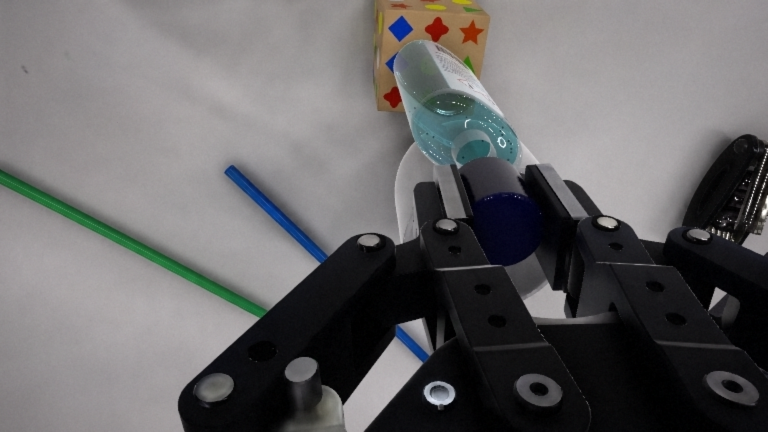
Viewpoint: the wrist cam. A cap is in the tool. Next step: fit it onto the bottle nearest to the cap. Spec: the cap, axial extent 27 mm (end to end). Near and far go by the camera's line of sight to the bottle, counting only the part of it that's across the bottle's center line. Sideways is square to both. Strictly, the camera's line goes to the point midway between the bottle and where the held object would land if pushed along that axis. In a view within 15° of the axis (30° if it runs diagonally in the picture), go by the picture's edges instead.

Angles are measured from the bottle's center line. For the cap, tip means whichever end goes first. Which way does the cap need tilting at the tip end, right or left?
Left
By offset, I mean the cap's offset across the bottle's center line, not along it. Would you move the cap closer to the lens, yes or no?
No
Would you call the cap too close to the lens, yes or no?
Yes
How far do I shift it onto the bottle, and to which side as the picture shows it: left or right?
2.5 mm to the right
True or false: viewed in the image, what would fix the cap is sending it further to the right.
True
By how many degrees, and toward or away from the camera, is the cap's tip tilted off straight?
3.4 degrees, away from the camera.
